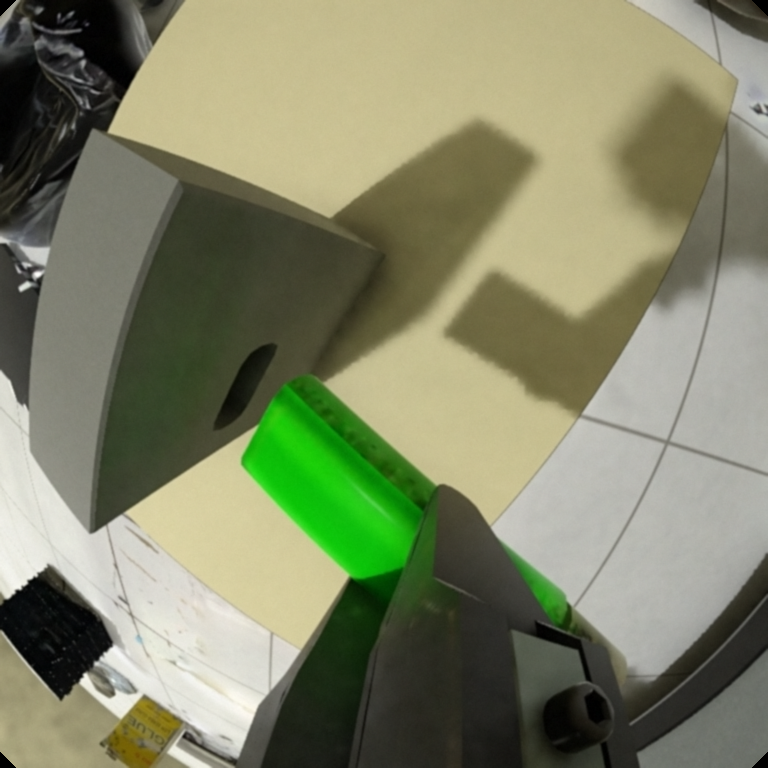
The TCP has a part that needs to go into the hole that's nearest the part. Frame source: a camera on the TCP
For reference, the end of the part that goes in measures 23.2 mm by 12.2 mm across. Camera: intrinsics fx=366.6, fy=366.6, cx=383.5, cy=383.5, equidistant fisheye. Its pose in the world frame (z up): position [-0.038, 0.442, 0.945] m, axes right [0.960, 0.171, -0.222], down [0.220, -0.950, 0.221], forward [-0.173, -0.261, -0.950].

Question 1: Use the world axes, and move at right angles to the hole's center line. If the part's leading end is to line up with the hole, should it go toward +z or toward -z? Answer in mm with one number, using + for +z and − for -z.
-12

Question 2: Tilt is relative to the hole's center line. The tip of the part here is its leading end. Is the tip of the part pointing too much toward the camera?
No

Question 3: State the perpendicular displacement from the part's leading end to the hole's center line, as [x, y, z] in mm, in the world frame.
[-2.7, -5.8, -12.0]

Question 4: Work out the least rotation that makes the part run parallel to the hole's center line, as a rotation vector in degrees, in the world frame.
[4, 9, 0]

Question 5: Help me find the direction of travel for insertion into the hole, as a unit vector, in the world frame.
[-0.91, 0.42, 0.00]

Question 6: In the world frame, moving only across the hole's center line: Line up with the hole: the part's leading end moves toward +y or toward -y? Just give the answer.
-y

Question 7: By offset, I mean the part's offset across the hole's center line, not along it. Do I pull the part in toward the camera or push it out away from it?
Push it out away from the camera, 14 mm.

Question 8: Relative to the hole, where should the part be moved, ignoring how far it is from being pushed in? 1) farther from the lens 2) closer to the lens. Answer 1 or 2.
1

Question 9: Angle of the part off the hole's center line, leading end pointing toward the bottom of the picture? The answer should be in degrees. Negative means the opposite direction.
-6

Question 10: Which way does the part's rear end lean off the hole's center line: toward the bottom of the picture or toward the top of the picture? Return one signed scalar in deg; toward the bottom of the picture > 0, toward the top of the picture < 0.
6

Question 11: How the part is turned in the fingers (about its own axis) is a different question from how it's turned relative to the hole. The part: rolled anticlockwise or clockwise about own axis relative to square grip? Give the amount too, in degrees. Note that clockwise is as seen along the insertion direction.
0°
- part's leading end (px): [276, 421]
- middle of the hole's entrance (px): [244, 388]
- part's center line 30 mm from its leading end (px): [394, 533]
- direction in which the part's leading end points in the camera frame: [-0.74, -0.64, 0.22]
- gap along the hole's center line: 14 mm
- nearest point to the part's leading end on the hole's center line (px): [289, 425]
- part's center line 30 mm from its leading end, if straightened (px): [402, 517]
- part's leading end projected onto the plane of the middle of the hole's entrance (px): [224, 377]
